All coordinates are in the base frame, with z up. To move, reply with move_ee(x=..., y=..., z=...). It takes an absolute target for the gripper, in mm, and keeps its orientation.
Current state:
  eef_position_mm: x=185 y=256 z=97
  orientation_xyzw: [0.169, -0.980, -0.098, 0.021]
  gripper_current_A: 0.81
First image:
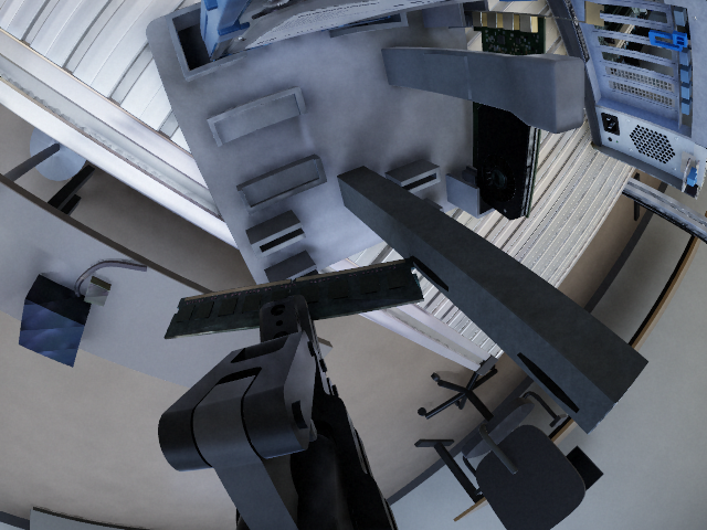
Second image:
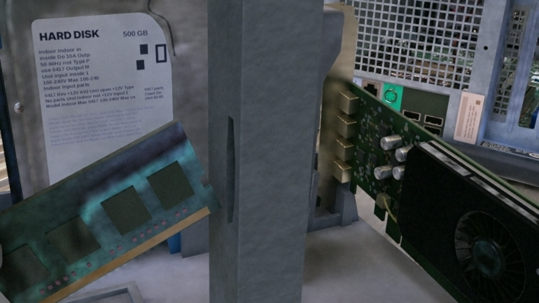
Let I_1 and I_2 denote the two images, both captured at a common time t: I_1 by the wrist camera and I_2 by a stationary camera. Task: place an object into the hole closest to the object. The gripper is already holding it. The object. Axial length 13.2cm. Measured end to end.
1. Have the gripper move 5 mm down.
move_ee(x=185, y=256, z=92)
